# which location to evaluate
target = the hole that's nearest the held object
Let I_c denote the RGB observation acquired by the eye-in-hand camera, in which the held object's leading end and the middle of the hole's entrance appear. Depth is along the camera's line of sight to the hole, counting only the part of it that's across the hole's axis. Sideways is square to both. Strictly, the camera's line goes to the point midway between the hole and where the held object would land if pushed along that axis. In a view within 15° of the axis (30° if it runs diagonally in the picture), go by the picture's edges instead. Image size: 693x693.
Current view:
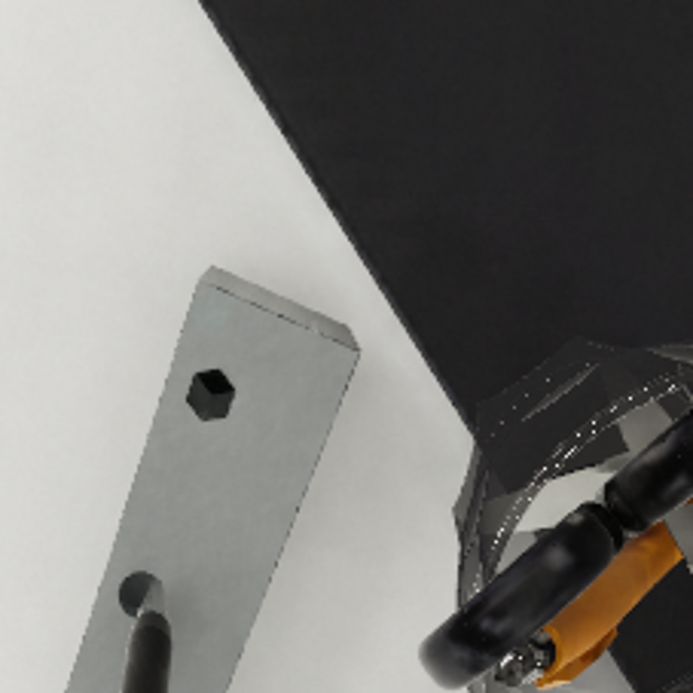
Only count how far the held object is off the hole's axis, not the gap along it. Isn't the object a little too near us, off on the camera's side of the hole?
Yes

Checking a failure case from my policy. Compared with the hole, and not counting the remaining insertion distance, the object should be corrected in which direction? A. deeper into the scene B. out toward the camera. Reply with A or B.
A

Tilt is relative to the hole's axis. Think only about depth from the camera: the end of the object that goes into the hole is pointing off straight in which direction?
Toward the camera

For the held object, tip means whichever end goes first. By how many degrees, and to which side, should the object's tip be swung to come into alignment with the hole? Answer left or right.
5 degrees, right

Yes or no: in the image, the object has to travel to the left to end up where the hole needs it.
Yes

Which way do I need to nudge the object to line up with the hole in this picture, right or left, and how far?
Left, 2.1 mm

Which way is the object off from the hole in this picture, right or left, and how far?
Right, 2.1 mm
